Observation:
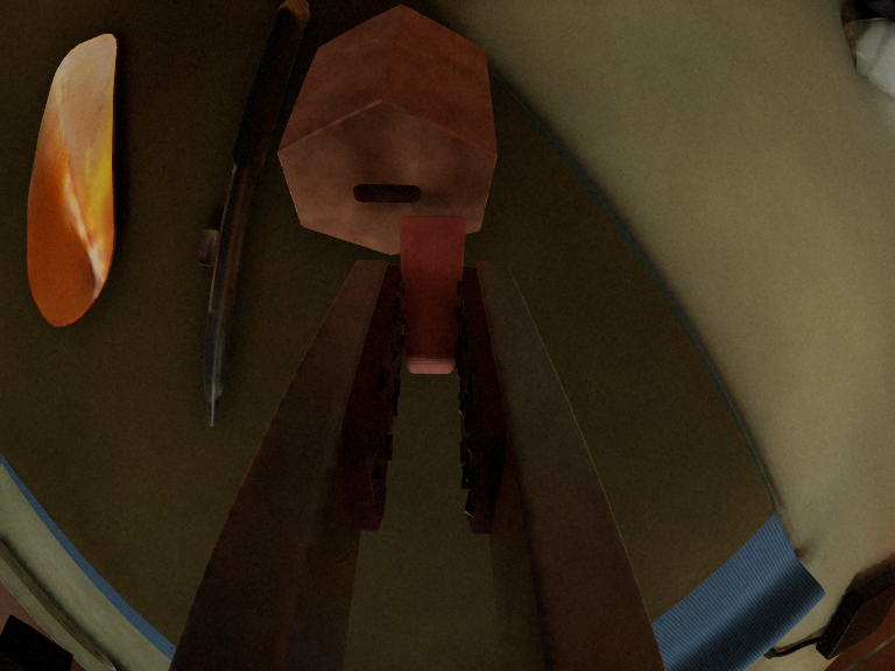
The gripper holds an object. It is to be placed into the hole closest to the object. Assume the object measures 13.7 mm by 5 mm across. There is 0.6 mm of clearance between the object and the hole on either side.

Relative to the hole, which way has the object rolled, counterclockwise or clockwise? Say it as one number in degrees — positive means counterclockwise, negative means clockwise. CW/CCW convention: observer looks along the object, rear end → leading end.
2
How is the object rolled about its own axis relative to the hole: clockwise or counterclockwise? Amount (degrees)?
Counterclockwise, 2 degrees
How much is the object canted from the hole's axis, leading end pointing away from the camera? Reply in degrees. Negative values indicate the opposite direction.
9
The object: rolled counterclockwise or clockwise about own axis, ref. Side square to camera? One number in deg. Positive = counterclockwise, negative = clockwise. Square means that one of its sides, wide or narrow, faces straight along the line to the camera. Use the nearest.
1
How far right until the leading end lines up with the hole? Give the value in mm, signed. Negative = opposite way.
-10
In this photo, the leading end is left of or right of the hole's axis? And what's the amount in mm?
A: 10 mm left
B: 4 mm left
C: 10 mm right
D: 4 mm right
C
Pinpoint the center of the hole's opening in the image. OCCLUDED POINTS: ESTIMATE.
[387, 193]
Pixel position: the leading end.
[432, 221]
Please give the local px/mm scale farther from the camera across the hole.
3.0
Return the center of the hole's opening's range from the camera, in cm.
9.5 cm
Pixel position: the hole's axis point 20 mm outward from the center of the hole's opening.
[379, 271]
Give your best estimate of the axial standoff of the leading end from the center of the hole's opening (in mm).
8 mm
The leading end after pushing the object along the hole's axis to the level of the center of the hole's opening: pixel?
[433, 193]
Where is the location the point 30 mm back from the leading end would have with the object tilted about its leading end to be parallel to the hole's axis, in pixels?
[430, 359]
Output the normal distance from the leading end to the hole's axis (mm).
10 mm
